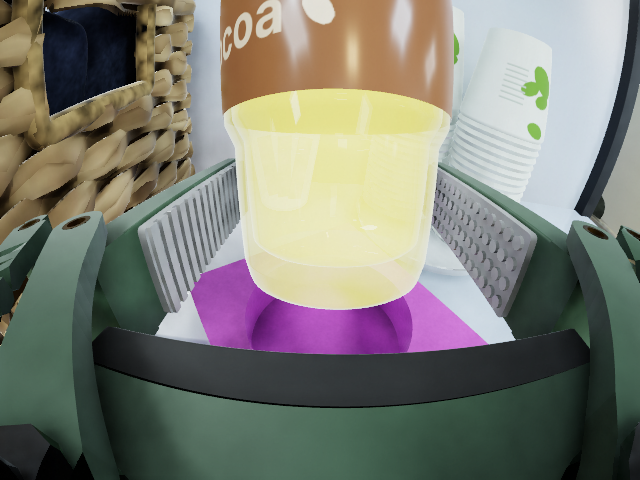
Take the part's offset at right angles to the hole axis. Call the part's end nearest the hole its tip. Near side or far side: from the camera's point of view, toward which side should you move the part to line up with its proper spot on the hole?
Near side

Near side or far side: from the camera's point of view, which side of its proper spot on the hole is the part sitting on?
Far side

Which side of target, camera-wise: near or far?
Far.

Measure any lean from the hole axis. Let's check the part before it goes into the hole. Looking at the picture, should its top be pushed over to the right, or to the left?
Right

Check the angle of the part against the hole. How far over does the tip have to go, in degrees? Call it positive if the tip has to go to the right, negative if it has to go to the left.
-6°

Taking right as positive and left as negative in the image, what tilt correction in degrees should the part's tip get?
-6°

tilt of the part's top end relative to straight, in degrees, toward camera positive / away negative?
-23°

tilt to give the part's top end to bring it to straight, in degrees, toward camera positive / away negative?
+23°
